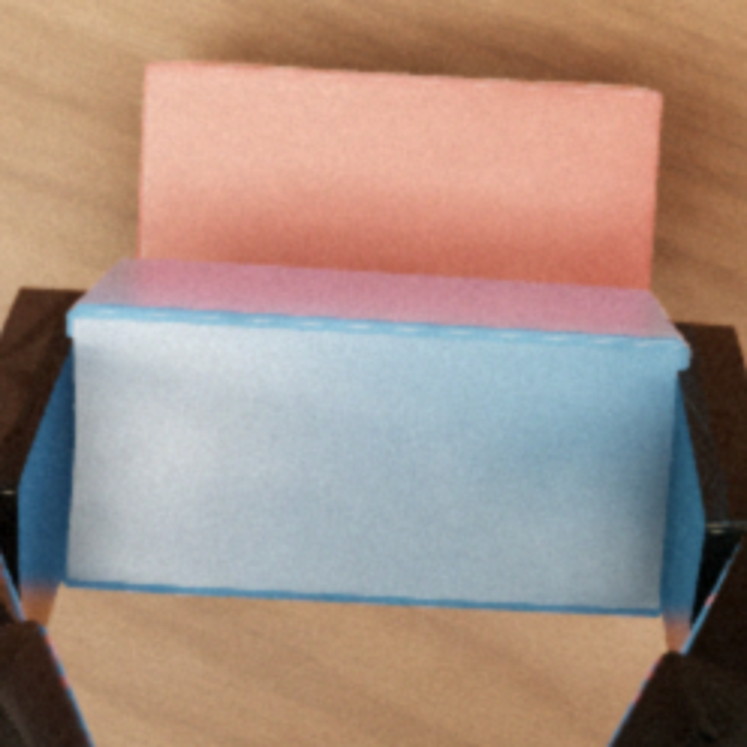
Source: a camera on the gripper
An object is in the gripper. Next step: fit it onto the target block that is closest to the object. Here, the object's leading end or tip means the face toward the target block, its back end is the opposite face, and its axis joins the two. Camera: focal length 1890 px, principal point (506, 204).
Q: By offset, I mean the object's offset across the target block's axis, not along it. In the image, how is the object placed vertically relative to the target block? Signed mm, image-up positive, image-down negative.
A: -20.7 mm
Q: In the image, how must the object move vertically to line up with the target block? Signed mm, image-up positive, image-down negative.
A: +20.7 mm
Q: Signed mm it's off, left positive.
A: 1.6 mm
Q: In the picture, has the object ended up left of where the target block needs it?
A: Yes
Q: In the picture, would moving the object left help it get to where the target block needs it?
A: No
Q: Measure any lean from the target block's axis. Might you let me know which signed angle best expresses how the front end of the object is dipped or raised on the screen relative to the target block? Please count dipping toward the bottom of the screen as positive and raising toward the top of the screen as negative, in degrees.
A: -2°
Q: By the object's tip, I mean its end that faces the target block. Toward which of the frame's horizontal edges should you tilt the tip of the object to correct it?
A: Toward the bottom edge
